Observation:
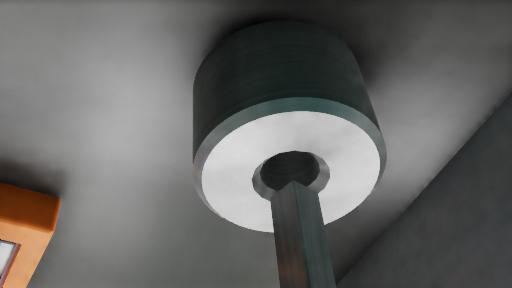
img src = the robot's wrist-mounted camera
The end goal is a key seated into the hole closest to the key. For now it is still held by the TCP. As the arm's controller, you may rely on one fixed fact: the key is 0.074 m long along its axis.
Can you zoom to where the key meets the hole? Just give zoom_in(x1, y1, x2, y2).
zoom_in(180, 58, 410, 288)
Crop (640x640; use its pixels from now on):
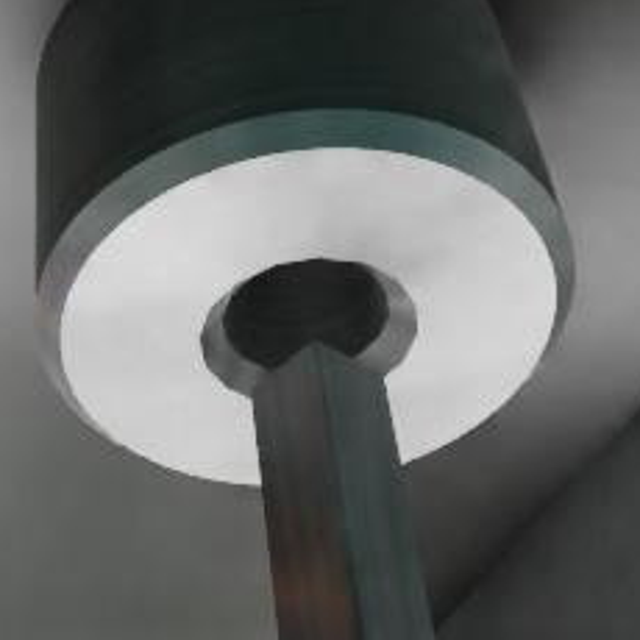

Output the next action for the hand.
It's lined up and straight, so slide it straight in.
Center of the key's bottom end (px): (316, 380)
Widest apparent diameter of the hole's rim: 203 px
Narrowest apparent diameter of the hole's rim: 134 px
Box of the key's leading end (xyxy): [244, 333, 388, 424]
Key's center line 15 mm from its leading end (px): (341, 542)
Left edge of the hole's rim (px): (207, 351)
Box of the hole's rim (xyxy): [207, 263, 409, 401]
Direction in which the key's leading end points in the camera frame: [-0.07, -0.71, 0.70]
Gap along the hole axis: 5 mm
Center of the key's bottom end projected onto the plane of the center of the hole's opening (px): (308, 333)
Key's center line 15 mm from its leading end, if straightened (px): (342, 540)
